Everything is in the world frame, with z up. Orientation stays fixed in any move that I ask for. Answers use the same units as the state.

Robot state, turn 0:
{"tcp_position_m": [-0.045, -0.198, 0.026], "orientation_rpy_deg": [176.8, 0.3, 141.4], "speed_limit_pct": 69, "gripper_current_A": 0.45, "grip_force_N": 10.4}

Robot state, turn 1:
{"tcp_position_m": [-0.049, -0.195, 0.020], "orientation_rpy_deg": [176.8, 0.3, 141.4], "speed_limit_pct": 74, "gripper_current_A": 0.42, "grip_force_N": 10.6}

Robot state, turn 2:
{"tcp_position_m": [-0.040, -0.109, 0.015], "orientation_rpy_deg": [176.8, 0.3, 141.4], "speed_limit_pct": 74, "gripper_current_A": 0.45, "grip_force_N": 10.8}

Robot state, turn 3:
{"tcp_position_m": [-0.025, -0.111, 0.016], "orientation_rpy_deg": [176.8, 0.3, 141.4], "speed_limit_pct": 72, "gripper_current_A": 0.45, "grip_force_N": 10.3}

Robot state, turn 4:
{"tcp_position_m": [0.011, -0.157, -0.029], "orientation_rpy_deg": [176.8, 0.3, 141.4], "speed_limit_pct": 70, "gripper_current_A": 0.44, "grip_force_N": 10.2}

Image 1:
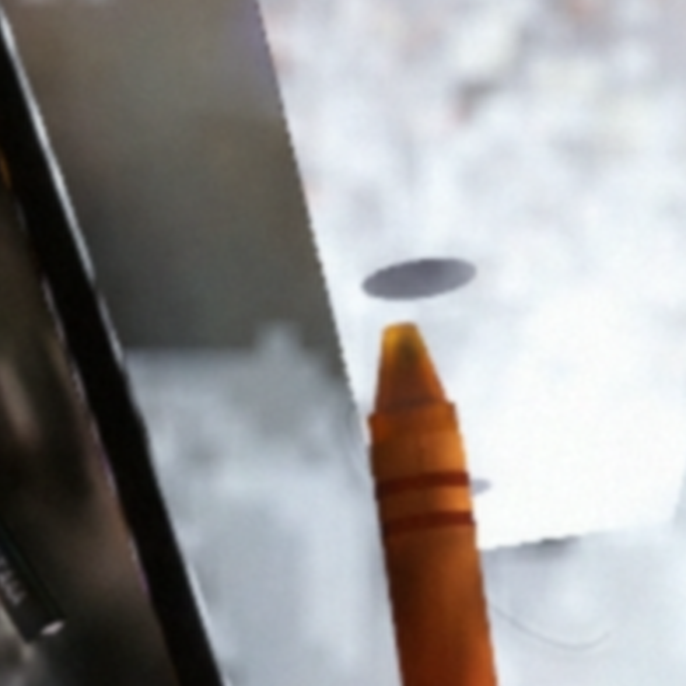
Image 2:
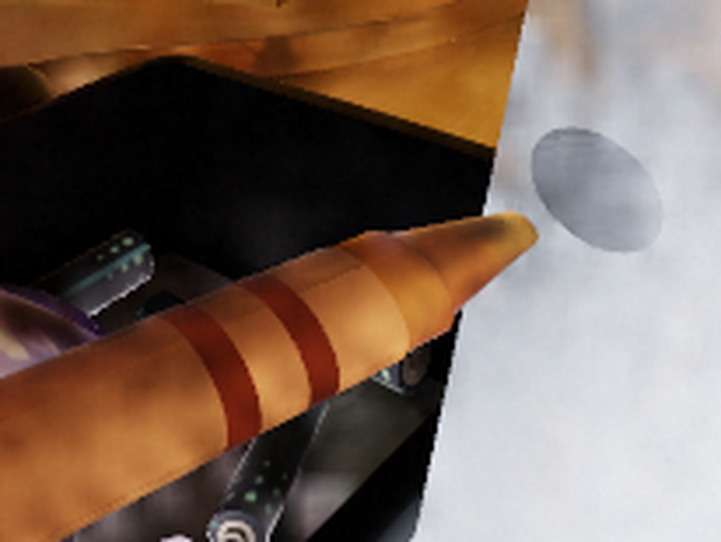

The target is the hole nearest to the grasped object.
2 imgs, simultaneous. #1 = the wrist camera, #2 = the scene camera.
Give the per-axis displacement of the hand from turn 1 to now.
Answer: [0.060, 0.038, -0.049]
